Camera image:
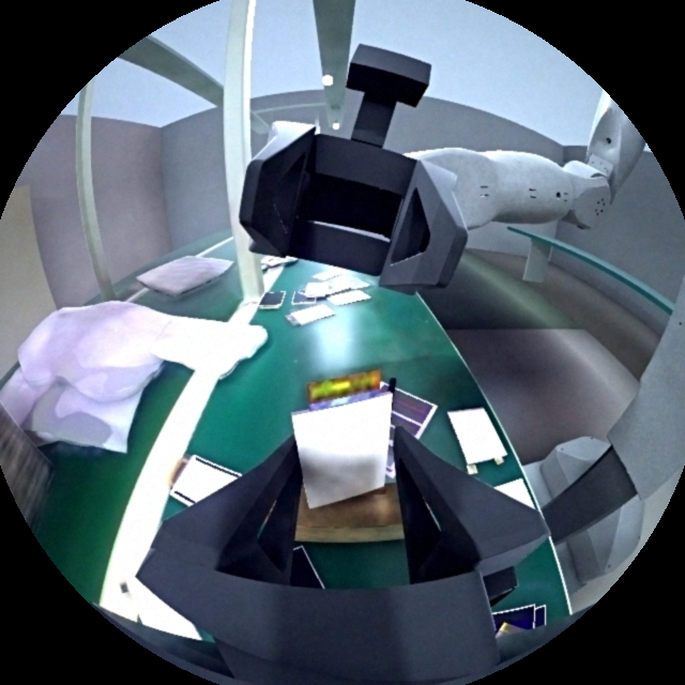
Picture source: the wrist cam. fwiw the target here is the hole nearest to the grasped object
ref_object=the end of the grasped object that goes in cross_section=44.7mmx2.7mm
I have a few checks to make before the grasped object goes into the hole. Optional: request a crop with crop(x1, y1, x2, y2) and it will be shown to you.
crop(250, 320, 440, 510)
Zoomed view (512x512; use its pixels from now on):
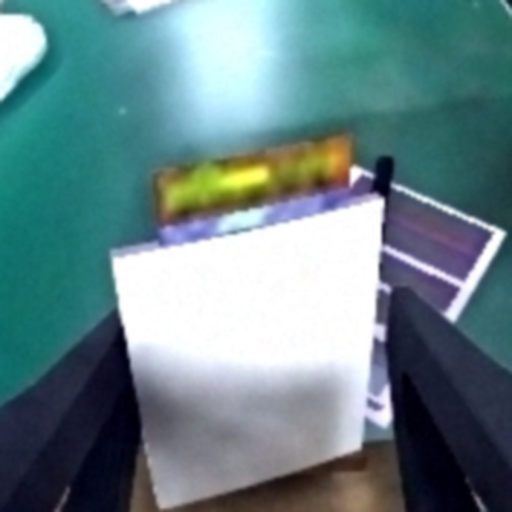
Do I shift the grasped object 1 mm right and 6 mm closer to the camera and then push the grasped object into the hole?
Not yet. That move goes the wrong way. Swing the grasped object's upper end 16 degrees closer to the camera, pivoting on its bottom. Roll it 20 degrees clockwise, as seen from its upper end. Move the grasped object 1 mm right and 6 mm farther from the camera. Then slide it straight in.
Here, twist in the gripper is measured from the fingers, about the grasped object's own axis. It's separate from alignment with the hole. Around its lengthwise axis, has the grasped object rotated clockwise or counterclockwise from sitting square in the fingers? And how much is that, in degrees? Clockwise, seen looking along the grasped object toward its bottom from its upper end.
counterclockwise, 21 degrees
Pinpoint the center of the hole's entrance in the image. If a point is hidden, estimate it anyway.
(266, 467)
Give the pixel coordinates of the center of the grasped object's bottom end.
(262, 477)
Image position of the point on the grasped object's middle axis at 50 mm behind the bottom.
(258, 294)
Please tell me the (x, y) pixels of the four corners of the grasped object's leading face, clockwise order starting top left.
(156, 500), (355, 441), (361, 449), (159, 510)
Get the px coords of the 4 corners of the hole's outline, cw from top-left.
(163, 459), (368, 455), (370, 470), (162, 474)
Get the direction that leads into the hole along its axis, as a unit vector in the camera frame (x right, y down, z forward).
[0.01, 0.83, 0.55]
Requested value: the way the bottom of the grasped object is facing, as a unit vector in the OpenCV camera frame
[0.02, 0.95, 0.31]
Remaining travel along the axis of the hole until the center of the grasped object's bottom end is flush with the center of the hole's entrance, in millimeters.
8 mm
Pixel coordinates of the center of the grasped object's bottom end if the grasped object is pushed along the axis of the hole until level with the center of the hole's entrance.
(262, 490)
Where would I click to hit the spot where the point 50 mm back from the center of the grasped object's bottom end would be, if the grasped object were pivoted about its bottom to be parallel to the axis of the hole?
(262, 357)
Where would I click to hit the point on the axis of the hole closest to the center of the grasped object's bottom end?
(266, 454)
